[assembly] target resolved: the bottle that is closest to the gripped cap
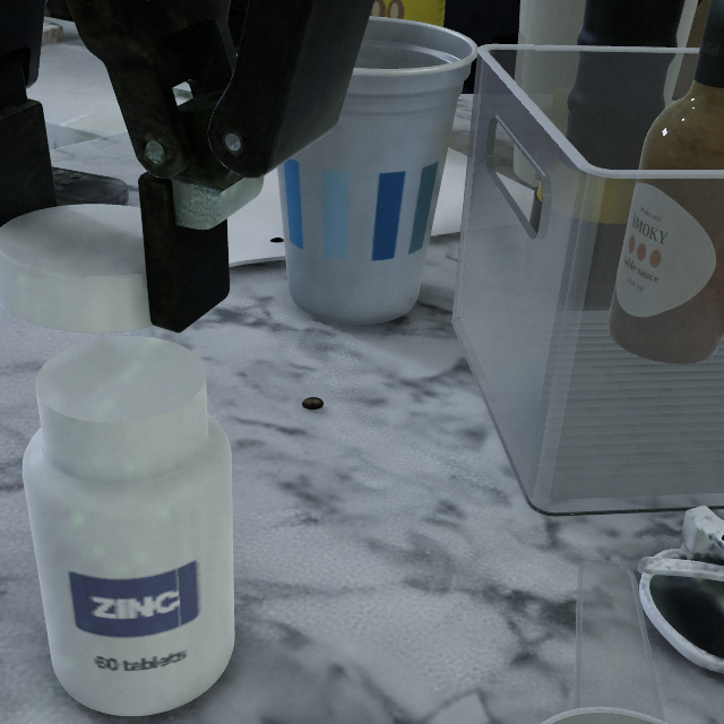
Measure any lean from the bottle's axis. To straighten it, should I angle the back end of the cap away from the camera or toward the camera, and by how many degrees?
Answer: Toward the camera, 2.3 degrees
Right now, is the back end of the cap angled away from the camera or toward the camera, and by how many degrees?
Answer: Away from the camera, 2.3 degrees
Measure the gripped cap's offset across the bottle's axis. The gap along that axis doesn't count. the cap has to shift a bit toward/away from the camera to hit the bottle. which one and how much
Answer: toward, 6.8 mm
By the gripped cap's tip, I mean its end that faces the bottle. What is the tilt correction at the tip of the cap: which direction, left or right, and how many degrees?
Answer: Right, 3.3°
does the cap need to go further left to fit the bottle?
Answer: no
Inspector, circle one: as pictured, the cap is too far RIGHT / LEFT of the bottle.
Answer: Left
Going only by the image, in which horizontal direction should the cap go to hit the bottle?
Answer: Rightward
